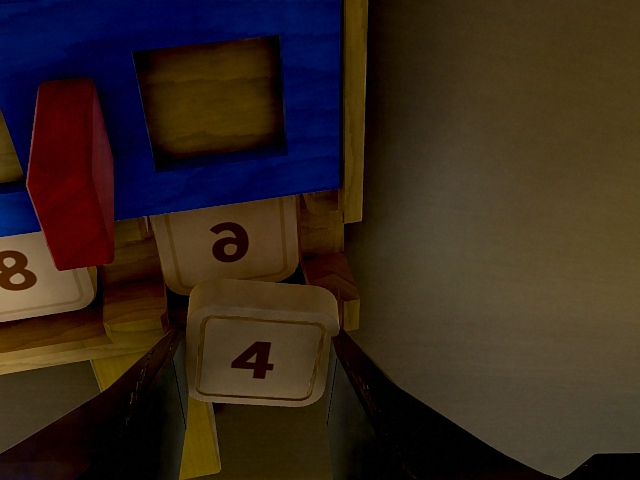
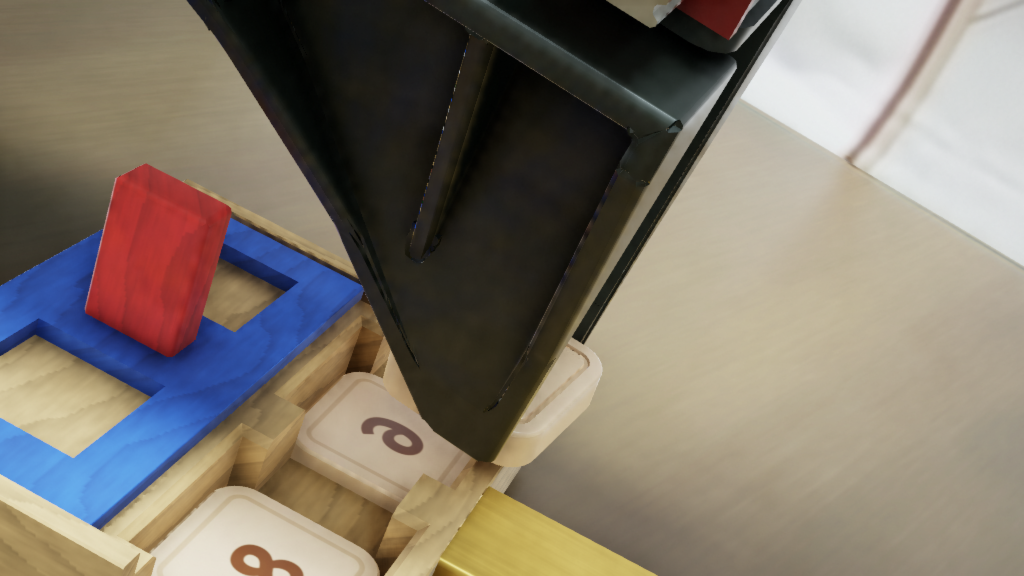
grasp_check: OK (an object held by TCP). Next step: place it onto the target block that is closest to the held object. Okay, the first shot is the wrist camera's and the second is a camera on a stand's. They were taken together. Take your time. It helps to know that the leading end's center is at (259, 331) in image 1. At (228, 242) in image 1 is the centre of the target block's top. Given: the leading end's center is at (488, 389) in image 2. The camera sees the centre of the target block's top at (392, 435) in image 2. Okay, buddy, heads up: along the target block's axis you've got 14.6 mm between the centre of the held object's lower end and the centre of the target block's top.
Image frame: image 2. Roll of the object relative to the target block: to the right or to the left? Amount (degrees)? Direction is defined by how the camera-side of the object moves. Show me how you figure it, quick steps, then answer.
Across its leading end, its midline runs from (419, 345) to (559, 435)
Matched to the target block, that would run from (412, 352) to (566, 427)
So it's rolled about 11° to the left
So: 11° left
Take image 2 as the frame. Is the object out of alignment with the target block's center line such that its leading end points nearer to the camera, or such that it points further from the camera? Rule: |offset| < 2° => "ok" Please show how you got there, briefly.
If it were straight, the object would be seen about 58° from end-on
It's seen about 50° from end-on
Its tail end leans 58 - 50 = 8° nearer to the camera, so its leading end points further from the camera
So: further
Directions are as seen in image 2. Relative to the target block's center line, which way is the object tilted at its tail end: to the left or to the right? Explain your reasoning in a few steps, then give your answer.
Leading end at (488, 389)
10 mm back along its center line: (504, 343)
If it were straight, that would be at (509, 340)
The difference has a component of 3.9 px to the left
At about 6.33 px/mm, that's 3.9 / 6.33 = 0.6 mm
Its tail end leans asin(0.6 / 10) = 3° that way, so its leading end points to the right
So: left
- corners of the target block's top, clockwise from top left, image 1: (145, 197), (295, 176), (300, 280), (168, 301)
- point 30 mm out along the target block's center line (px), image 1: (249, 357)
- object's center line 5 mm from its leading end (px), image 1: (259, 350)
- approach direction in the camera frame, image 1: [-0.20, -0.66, 0.72]
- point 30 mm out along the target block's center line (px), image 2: (449, 287)
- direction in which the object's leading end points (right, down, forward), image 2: [-0.25, 0.77, 0.59]
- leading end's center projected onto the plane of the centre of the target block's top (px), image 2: (459, 458)
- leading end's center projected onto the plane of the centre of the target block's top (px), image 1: (249, 279)
